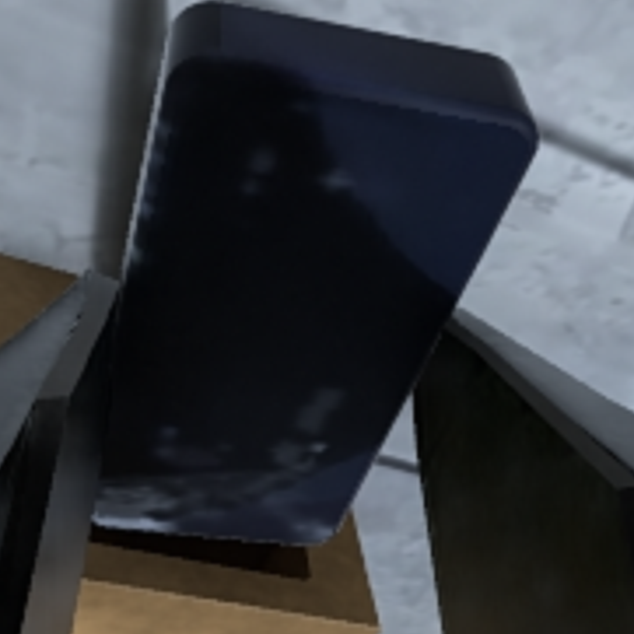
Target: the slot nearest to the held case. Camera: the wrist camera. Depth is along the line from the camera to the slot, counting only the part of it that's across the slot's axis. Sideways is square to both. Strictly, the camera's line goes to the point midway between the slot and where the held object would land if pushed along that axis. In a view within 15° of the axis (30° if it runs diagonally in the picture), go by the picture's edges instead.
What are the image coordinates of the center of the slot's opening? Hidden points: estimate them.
(194, 524)
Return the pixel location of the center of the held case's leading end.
(207, 503)
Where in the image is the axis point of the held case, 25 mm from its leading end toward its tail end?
(240, 409)
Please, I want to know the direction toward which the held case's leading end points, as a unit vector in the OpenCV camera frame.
[-0.24, 0.75, 0.62]
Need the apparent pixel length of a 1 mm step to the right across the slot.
6.2
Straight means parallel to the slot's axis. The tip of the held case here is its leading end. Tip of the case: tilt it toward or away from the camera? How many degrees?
Toward, 13°
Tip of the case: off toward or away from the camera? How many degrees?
Away, 13°
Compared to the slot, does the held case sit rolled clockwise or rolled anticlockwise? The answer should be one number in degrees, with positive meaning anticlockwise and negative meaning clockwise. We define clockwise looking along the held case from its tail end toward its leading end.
-4
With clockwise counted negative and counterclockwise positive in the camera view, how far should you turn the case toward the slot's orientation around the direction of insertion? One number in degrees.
+4°
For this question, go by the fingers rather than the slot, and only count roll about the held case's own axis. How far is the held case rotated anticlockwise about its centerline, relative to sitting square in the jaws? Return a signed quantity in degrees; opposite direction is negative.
1
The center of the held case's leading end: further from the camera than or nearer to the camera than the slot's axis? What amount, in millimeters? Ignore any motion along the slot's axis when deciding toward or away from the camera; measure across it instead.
0 mm
